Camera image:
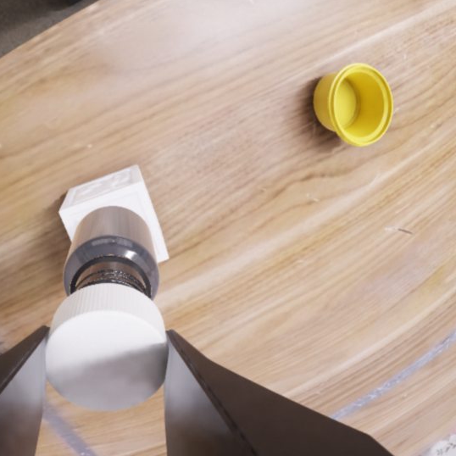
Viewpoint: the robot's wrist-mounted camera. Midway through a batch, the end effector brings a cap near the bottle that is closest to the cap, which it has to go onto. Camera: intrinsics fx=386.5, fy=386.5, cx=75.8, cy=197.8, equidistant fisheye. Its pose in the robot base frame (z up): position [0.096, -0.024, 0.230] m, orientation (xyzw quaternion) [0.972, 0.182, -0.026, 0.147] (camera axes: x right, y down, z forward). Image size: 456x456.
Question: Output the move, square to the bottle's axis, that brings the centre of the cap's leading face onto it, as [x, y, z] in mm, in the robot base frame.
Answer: [4.2, -10.9, 0.0]

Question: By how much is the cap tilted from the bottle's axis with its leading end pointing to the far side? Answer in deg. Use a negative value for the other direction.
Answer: 4

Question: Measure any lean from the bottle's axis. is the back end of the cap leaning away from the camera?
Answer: no

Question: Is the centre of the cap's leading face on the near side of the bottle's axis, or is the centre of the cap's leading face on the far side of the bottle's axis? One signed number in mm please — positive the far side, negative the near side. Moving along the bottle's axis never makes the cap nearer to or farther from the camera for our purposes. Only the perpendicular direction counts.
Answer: -12

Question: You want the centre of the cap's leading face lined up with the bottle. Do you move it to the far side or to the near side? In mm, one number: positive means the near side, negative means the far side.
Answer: -12

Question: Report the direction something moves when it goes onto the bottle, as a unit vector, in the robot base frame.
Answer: [0.00, 0.00, -1.00]

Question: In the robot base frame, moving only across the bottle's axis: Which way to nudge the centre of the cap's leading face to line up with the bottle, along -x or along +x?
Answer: +x
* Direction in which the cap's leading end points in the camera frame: [0.10, -0.20, 0.97]
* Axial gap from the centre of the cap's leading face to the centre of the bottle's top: 29 mm
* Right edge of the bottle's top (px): x=150, y=315

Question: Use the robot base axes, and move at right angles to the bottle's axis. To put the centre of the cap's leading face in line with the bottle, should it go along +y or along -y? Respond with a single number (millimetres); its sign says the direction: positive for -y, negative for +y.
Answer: 11
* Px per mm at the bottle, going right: 2.4
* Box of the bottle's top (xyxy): [69, 279, 149, 346]
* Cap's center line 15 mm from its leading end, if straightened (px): x=105, y=362
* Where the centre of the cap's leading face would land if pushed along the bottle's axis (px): x=109, y=290
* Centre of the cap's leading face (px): x=107, y=333
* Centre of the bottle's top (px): x=109, y=314
